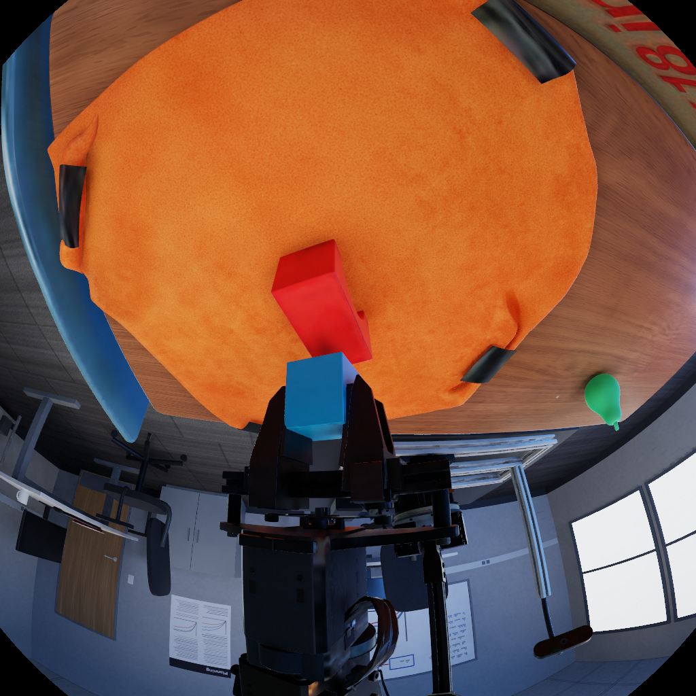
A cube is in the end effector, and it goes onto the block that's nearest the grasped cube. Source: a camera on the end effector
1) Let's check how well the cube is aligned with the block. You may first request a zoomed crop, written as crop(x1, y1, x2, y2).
crop(220, 230, 520, 530)
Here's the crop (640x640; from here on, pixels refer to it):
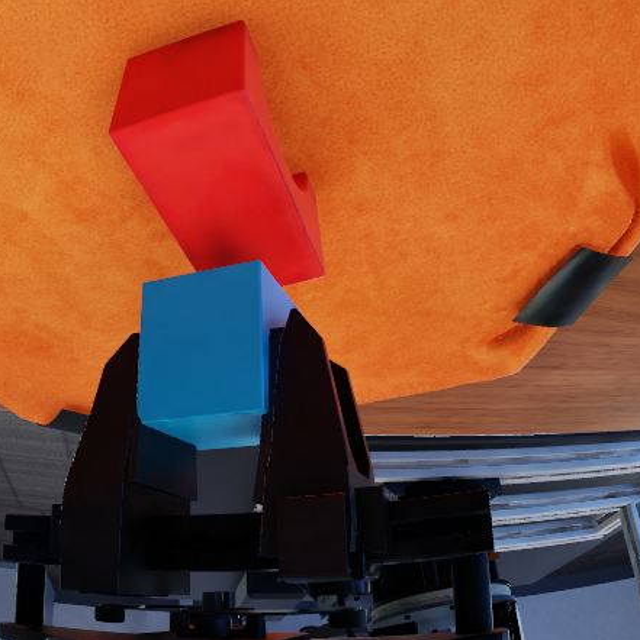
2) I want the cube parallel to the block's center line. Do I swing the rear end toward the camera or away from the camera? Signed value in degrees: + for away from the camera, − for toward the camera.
-15
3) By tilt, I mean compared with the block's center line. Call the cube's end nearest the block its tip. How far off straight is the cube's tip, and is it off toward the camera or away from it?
15°, toward the camera
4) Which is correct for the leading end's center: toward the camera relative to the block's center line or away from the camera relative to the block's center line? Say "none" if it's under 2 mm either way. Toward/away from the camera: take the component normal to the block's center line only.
away
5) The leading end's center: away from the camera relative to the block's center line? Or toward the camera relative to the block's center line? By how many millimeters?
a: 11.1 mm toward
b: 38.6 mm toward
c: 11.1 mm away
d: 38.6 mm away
c
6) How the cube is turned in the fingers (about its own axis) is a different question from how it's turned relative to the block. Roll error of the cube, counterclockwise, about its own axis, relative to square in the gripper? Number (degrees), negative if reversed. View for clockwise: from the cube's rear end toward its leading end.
-1
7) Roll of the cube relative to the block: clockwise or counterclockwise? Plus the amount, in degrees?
0°
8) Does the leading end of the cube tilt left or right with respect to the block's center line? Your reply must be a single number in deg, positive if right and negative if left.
-1
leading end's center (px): (225, 298)
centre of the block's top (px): (227, 213)
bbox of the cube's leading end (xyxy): [138, 258, 303, 330]
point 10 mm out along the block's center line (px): (226, 246)
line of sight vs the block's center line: 44°
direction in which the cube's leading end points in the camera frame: [-0.03, -0.89, 0.46]
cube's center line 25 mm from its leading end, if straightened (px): (225, 399)
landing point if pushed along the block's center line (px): (226, 247)
